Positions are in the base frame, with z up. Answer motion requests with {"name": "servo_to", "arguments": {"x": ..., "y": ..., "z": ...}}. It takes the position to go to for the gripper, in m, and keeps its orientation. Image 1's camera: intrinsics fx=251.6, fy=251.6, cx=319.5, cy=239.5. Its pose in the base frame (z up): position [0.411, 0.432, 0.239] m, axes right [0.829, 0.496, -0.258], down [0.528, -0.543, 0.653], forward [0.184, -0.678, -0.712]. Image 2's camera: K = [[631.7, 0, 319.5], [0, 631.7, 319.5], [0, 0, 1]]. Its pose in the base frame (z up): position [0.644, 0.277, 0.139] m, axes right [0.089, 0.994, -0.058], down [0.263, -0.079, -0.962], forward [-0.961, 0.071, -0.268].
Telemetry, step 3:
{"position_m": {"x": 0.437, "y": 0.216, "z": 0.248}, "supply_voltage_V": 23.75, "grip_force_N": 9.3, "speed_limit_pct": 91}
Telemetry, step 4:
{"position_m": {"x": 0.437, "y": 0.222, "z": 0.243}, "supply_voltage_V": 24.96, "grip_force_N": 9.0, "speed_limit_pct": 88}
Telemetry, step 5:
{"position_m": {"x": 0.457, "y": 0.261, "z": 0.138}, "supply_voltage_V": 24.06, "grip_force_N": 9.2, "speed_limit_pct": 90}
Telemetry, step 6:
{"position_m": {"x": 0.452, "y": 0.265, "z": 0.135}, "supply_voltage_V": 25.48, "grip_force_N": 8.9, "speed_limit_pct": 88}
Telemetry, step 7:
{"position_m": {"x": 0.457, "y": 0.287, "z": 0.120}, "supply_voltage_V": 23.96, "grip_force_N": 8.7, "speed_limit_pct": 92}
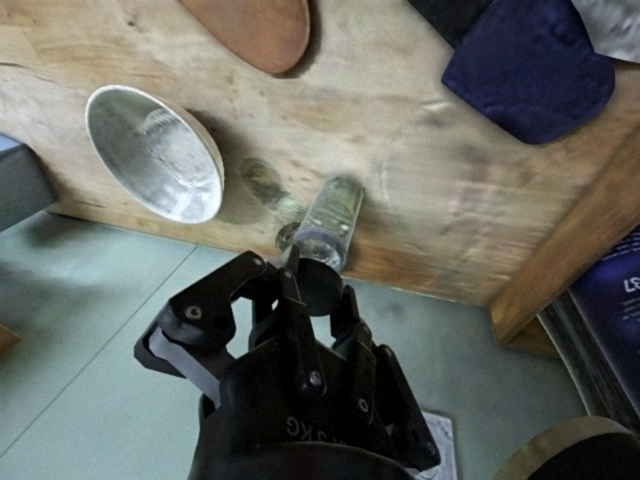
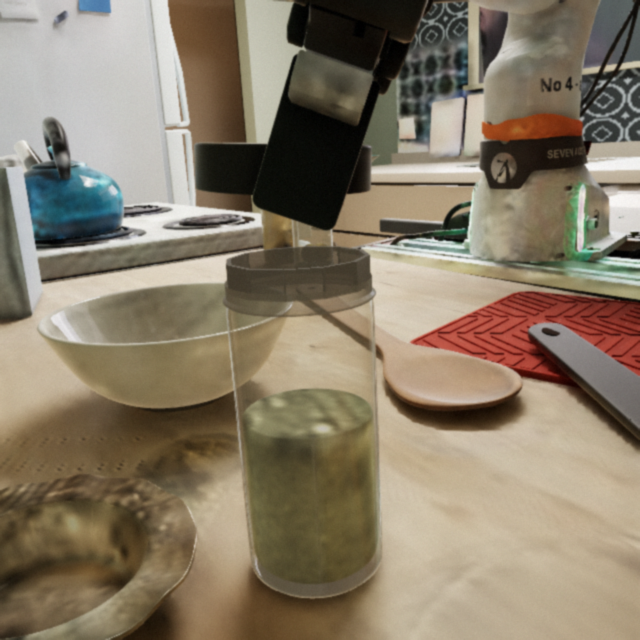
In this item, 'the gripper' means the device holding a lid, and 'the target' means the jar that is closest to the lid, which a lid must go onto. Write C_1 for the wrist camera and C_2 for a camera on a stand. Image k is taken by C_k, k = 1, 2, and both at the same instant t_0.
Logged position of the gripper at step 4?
{"x": 0.437, "y": 0.222, "z": 0.243}
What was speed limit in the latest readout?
92%
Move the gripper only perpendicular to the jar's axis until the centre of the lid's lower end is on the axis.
{"name": "servo_to", "arguments": {"x": 0.453, "y": 0.290, "z": 0.120}}
